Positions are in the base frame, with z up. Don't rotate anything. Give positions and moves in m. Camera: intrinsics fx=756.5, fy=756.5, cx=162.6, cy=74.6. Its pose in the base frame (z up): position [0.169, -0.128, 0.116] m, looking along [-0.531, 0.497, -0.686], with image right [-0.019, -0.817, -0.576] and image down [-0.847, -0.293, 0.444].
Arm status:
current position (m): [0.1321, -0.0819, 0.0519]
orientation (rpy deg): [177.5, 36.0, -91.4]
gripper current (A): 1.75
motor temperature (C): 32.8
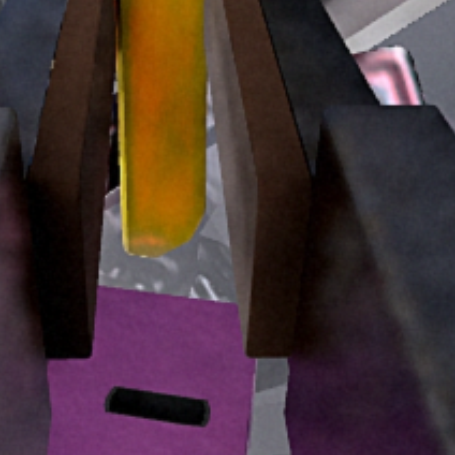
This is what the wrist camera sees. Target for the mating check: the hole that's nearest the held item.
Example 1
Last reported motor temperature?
32.8 C

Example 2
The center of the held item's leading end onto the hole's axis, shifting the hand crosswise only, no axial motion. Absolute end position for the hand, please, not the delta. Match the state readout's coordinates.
[0.1321, -0.0829, 0.0559]
